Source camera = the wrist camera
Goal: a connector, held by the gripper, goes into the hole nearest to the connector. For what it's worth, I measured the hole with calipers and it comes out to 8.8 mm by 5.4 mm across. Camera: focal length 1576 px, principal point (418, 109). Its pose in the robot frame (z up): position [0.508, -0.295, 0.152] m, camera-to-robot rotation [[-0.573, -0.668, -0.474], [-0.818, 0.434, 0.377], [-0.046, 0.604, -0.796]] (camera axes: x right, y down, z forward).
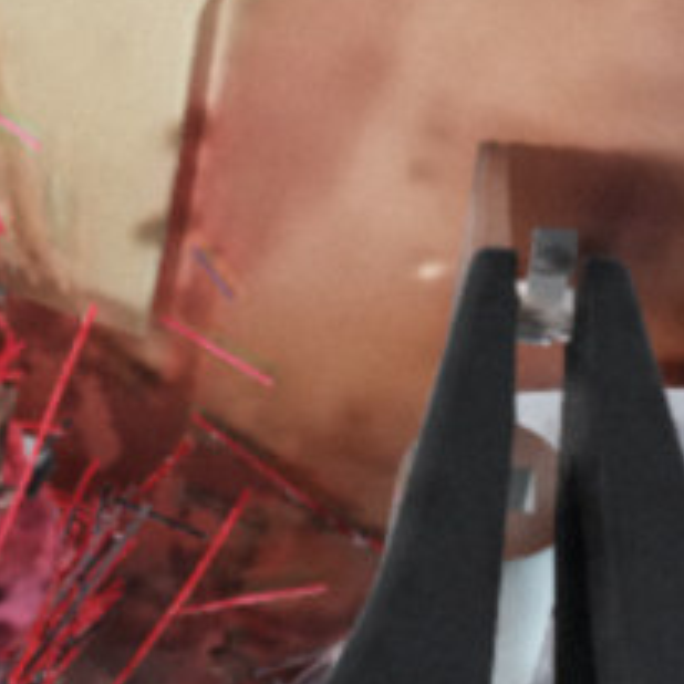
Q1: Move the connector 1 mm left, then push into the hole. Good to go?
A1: Not yet. Tilt the connector's tail end 24 degrees away from the camera, pivoting on its leading end. Then make that move, and guide it straight in.
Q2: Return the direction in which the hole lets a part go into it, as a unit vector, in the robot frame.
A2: [-0.75, 0.66, 0.00]
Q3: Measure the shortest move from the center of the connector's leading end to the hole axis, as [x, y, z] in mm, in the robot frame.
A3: [0.7, 0.7, -0.3]
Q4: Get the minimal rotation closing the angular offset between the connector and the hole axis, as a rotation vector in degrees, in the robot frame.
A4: [16, 18, -4]
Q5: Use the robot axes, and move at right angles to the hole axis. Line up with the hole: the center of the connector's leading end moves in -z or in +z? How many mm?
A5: 0 mm
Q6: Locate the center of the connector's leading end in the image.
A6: (533, 336)
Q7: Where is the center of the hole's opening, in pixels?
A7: (488, 485)
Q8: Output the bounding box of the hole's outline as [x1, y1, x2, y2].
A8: [442, 458, 534, 512]
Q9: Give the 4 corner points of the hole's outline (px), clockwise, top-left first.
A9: (444, 458), (533, 468), (534, 512), (442, 502)
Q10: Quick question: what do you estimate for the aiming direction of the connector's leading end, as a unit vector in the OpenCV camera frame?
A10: [-0.03, 0.49, 0.87]
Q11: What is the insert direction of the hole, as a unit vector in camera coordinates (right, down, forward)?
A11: [-0.11, 0.79, 0.60]
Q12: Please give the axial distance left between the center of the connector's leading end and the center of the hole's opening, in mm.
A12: 21 mm
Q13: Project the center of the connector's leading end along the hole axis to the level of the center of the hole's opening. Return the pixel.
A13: (498, 488)
